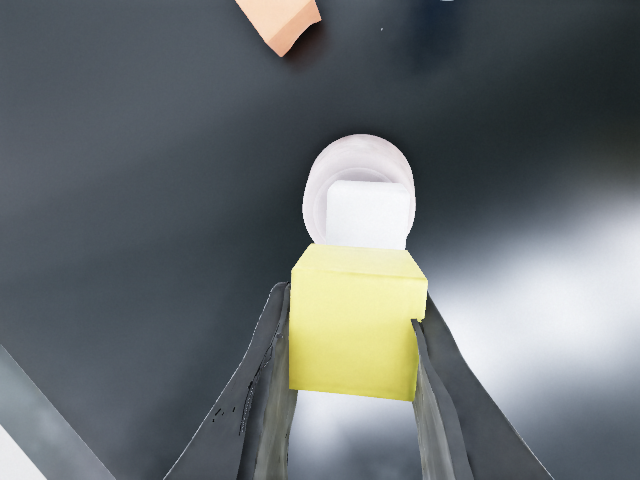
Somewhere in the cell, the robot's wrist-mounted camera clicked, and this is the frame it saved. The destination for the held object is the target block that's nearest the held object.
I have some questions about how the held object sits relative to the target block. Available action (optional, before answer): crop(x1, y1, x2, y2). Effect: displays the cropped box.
crop(200, 150, 450, 400)
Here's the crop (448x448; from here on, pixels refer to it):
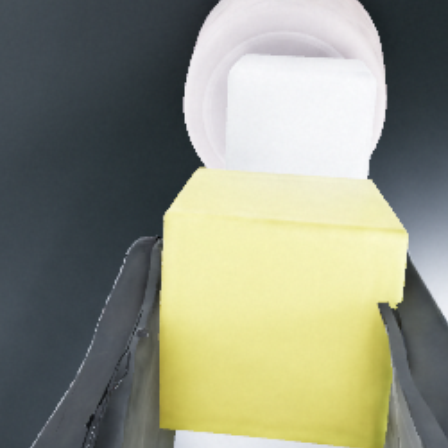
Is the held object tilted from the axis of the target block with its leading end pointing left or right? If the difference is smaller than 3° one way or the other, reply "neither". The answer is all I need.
neither
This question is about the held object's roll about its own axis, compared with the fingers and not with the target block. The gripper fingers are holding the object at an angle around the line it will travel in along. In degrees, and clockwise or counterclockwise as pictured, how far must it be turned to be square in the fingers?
7 degrees, counterclockwise
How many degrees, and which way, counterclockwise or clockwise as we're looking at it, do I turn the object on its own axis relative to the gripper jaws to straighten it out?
7 degrees counterclockwise
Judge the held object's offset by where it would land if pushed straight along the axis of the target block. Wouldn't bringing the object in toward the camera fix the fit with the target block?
Yes
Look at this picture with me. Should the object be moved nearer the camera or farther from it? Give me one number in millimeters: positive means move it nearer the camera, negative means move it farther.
+17.7 mm
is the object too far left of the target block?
yes
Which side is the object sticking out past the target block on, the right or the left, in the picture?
left
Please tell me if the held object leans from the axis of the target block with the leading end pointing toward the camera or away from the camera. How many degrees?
6° away
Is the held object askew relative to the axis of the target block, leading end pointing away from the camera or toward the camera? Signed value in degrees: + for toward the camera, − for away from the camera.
-6
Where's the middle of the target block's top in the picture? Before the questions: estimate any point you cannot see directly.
[297, 141]
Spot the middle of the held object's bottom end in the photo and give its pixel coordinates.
[277, 256]
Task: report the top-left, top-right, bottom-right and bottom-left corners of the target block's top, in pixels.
[230, 69], [378, 76], [362, 211], [224, 200]
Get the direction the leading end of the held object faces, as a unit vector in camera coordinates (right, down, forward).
[0.11, -0.19, 0.98]
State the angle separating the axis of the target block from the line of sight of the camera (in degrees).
15
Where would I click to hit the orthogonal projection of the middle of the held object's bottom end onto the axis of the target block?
[298, 174]
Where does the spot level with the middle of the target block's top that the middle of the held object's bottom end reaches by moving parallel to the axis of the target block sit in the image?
[280, 212]
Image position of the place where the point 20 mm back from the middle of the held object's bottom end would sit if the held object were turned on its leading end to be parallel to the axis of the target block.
[274, 309]
